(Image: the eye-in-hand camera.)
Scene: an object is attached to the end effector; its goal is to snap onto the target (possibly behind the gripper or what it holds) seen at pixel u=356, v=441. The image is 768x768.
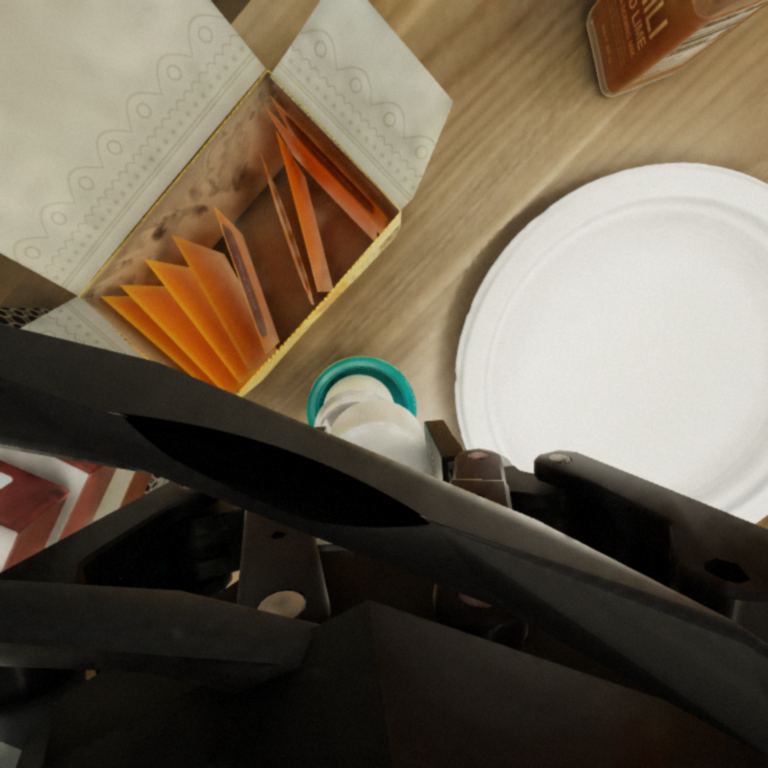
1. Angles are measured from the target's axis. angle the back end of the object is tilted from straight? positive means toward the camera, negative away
-7°

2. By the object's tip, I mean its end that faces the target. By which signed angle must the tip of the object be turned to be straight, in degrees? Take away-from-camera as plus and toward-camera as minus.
+7°

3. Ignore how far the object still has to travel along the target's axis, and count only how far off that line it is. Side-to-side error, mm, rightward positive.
7.0 mm

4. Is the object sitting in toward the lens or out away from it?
in
